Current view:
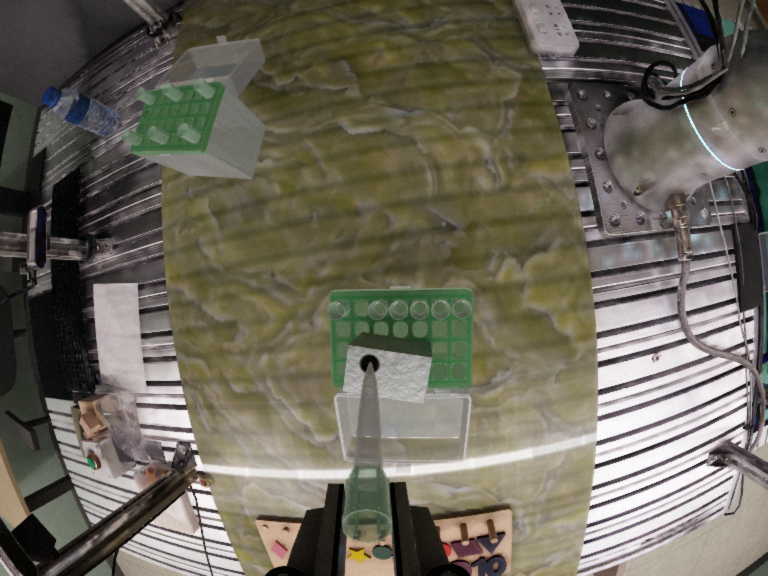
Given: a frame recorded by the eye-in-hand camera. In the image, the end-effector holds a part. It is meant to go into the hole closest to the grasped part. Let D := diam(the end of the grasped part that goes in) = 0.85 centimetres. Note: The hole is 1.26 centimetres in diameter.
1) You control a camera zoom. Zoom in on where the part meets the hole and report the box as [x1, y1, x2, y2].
[320, 320, 420, 420]
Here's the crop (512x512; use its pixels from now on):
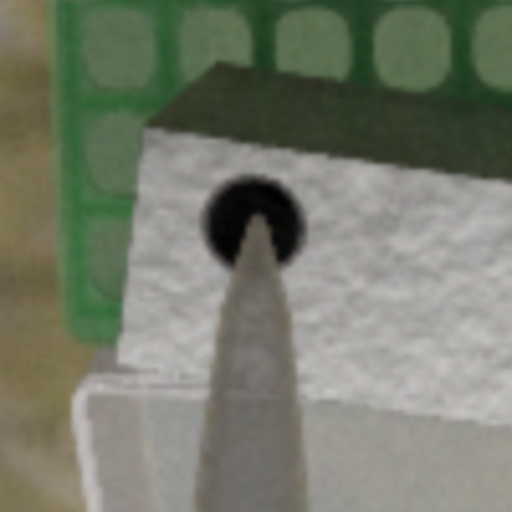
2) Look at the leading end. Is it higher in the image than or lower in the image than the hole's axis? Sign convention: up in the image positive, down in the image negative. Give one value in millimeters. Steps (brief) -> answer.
Leading end at (257, 220), hole at (253, 226)
Gap along the axis ≈ 2.3 mm
Pushed straight in, it lands at (260, 215)
Its miss has a component of 10.7 px up in the image
Scale that way ≈ 7.16 px/mm
Offset = 10.7 / 7.16 = 1.5 mm
Final answer: 1.5
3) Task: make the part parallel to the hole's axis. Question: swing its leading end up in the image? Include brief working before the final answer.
Leading end at (257, 220)
50 mm back along its center line: (253, 370)
If it were straight, that would be at (186, 328)
The difference has a component of 40.3 px down in the image
At about 8.84 px/mm, that's 40.3 / 8.84 = 4.6 mm
Its back end leans asin(4.6 / 50) = 5° that way, so its leading end points up in the image
Final answer: no
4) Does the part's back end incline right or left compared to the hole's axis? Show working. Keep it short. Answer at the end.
Leading end at (257, 220)
50 mm back along its center line: (253, 370)
If it were straight, that would be at (186, 328)
The difference has a component of 65.4 px right
At about 9.28 px/mm, that's 65.4 / 9.28 = 7.0 mm
Its back end leans asin(7.0 / 50) = 8° that way, so its leading end points left
Final answer: right
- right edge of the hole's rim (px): (300, 227)
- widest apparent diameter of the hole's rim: 94 px
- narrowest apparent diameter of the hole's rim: 89 px
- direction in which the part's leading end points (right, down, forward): [-0.03, -0.11, 0.99]
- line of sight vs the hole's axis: 16 degrees
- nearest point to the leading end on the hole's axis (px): (250, 230)
